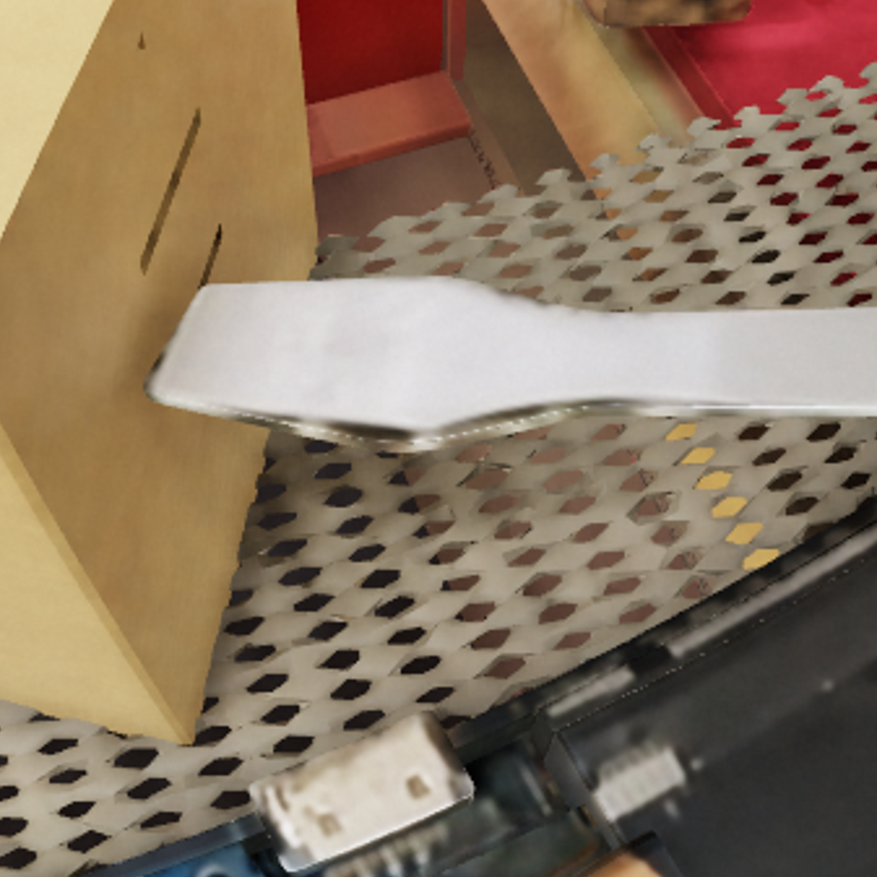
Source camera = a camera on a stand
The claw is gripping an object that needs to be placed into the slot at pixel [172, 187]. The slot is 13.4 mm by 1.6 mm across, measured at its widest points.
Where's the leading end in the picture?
(162, 341)
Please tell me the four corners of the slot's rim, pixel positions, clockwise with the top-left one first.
(198, 104), (201, 120), (143, 278), (139, 262)
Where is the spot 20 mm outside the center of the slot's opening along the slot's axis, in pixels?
(482, 228)
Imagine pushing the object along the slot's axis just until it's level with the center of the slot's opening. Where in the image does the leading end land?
(142, 337)
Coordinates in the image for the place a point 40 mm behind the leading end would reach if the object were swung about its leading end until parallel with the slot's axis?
(810, 421)
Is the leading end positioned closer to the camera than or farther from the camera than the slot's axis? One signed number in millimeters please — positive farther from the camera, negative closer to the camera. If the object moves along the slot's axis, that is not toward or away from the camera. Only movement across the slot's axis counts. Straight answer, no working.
-1.6
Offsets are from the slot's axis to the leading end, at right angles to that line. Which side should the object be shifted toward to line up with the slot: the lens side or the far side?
the far side
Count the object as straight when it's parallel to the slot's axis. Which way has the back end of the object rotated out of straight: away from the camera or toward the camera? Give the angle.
Toward the camera, 5°
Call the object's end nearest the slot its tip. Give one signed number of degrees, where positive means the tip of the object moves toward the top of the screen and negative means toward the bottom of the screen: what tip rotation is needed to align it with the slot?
6
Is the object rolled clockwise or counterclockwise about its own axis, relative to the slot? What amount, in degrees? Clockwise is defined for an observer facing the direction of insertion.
clockwise, 12°
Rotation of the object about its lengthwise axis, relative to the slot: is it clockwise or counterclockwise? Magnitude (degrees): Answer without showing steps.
clockwise, 12°
